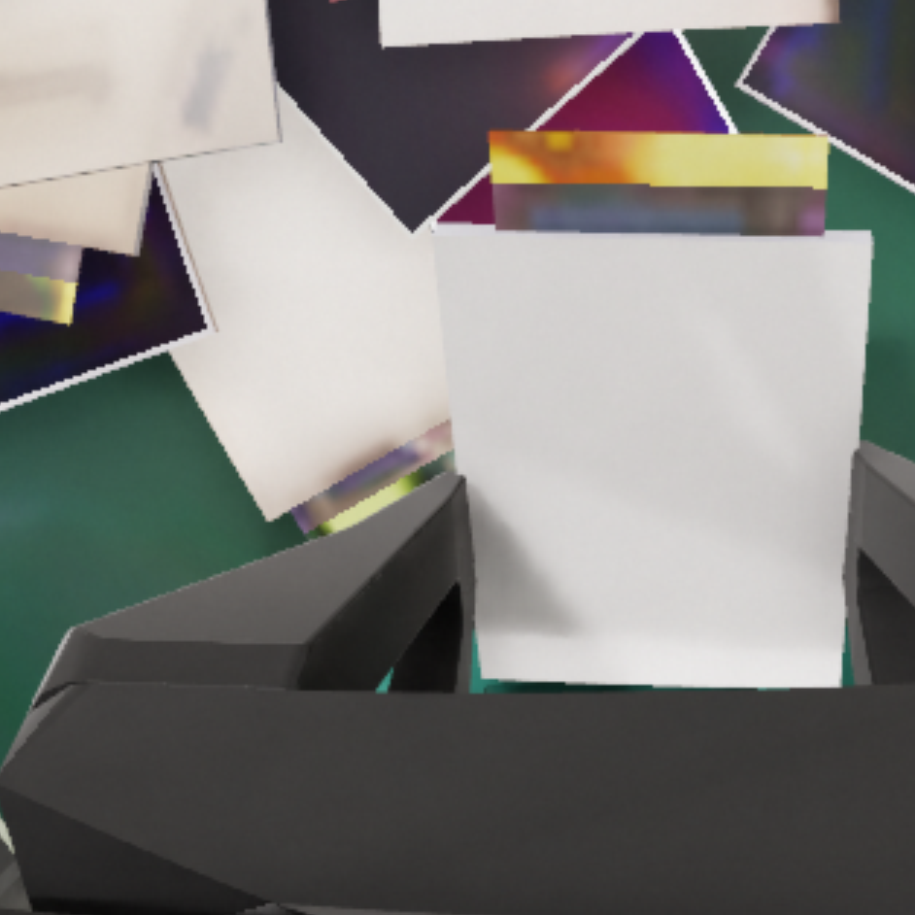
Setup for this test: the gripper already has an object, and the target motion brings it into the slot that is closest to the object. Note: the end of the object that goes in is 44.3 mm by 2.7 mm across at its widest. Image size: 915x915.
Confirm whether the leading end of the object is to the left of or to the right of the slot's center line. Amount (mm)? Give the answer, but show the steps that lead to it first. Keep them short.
Leading end at [660, 678], slot at [661, 693]
Gap along the axis ≈ 4.1 mm
Pushed straight in, it lands at [661, 705]
Its miss has a component of 0.7 px to the left
Scale that way ≈ 7.99 px/mm
Offset = 0.7 / 7.99 = 0.1 mm
Answer: Left, 0.1 mm

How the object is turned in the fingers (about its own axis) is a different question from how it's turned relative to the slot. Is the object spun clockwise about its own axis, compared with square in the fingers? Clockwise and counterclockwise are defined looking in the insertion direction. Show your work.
Across its leading end, its midline runs from [487, 671] to [834, 682]
Square in the fingers, that would run from [486, 680] to [834, 674]
So it's rolled about 4° clockwise
Answer: Yes

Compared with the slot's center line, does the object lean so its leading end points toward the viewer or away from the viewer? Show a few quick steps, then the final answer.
If it were straight, the object would be seen about 55° from end-on
It's seen about 44° from end-on
Its rear end leans 55 - 44 = 11° toward the viewer, so its leading end points away from the viewer
Answer: Away

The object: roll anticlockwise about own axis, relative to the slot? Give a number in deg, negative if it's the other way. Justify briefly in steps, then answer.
Across its leading end, its midline runs from [487, 671] to [834, 682]
Matched to the slot, that would run from [486, 675] to [834, 678]
So it's rolled about 2° clockwise
Answer: -2

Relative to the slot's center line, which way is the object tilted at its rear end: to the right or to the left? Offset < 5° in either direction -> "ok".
ok

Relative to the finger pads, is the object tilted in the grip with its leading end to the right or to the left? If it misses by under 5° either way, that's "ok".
ok

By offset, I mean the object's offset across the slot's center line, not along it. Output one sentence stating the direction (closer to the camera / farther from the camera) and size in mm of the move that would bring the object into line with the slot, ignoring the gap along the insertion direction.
Move it 2.7 mm farther from the camera.

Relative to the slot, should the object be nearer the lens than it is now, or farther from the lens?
Farther

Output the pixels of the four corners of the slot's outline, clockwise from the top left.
[485, 684], [838, 682], [840, 698], [482, 699]

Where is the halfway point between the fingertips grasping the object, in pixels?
[656, 506]

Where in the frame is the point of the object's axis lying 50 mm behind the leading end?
[656, 344]

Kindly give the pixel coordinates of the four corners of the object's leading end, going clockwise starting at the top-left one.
[488, 663], [834, 675], [835, 690], [486, 678]

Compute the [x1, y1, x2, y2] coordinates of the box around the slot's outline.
[482, 682, 840, 699]

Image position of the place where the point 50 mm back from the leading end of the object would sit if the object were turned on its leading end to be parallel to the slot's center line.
[650, 301]
